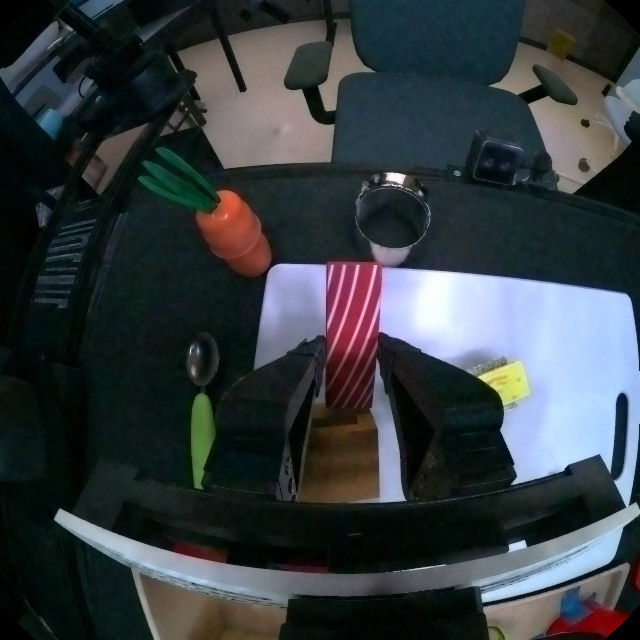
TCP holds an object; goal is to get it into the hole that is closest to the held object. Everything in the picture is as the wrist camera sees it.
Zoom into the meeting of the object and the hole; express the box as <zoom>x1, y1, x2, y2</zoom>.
<zoom>220, 170, 490, 440</zoom>
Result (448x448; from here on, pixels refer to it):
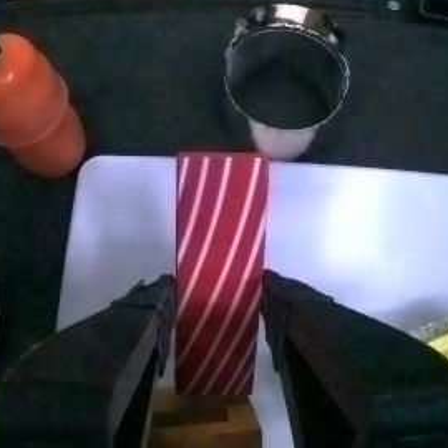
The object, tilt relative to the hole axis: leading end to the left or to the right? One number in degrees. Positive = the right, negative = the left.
-6
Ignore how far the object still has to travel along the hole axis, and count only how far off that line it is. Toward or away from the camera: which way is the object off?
Away from the camera
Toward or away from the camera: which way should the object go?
Toward the camera
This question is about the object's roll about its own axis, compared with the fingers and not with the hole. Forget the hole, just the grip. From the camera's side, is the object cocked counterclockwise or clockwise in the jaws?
counterclockwise
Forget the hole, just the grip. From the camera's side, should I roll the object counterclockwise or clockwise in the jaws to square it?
clockwise
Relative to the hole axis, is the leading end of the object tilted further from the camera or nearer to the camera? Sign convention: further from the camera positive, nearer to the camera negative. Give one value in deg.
13
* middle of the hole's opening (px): (185, 417)
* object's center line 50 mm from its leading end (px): (220, 243)
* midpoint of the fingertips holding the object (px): (217, 277)
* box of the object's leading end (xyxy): [173, 377, 252, 398]
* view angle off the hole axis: 64°
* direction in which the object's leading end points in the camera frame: [0.00, 0.95, 0.32]
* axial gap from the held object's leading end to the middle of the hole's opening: 0.0062 m
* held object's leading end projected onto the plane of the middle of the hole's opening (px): (213, 404)
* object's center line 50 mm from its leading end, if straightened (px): (198, 237)
